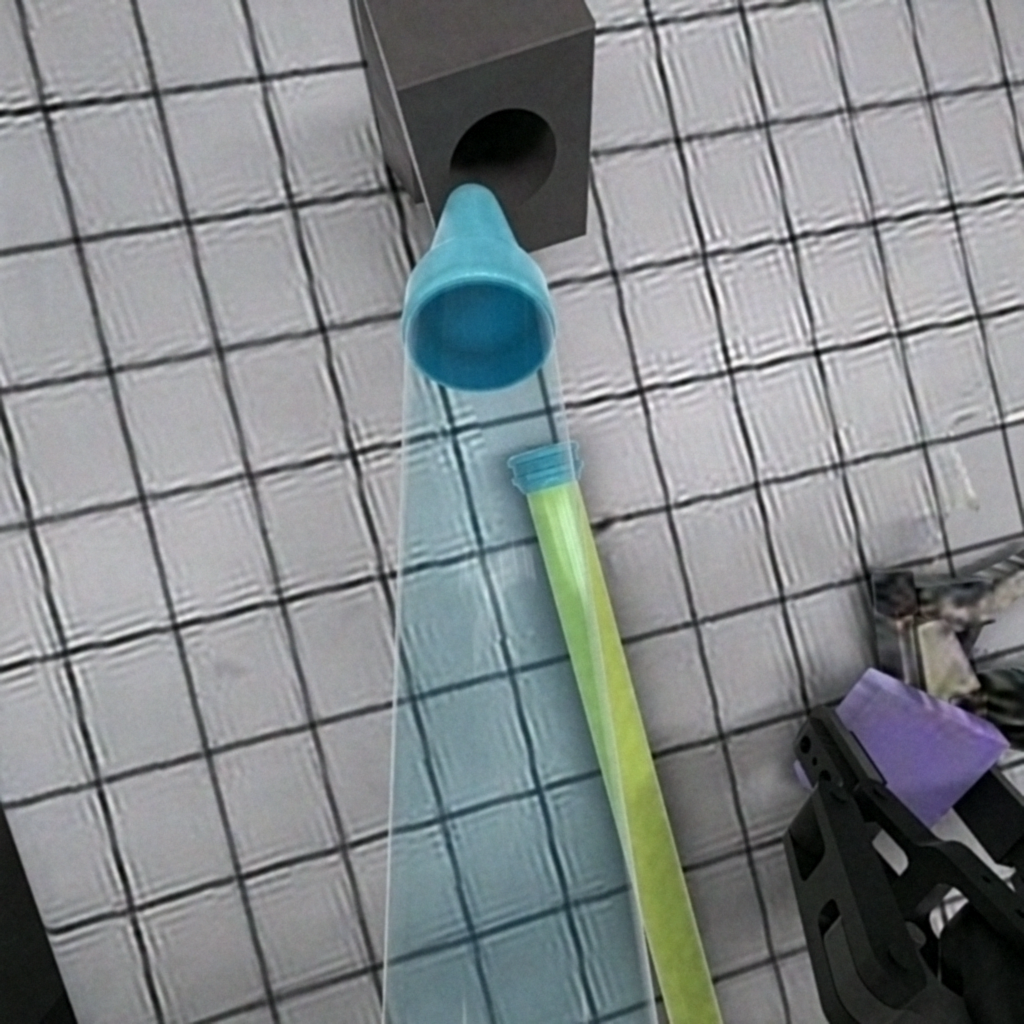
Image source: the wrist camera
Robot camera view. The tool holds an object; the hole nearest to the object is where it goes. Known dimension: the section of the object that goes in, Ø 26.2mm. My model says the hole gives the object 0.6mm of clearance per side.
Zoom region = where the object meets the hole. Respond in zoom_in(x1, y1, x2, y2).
zoom_in(170, 40, 730, 600)
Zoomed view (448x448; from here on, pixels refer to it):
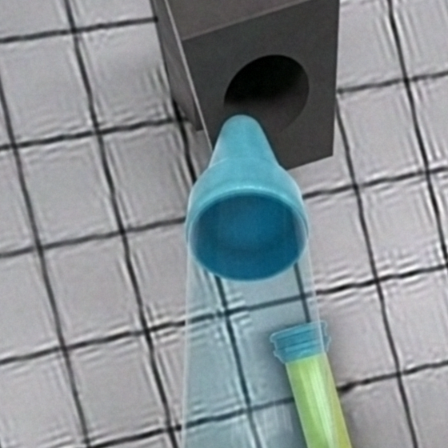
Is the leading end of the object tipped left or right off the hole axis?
Right
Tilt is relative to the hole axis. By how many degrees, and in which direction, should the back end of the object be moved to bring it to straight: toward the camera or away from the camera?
14°, away from the camera
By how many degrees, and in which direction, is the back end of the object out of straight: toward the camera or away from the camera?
14°, toward the camera
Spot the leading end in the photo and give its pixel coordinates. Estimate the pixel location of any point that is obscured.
(241, 133)
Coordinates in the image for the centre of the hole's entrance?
(266, 100)
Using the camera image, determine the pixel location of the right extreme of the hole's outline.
(308, 79)
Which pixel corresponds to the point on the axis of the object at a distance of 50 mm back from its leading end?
(248, 253)
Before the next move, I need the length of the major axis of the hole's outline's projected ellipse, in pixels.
93 px
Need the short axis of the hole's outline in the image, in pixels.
75 px
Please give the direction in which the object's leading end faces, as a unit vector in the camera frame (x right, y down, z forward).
[-0.07, -0.87, 0.49]
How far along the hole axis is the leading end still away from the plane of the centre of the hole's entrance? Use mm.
8.6 mm
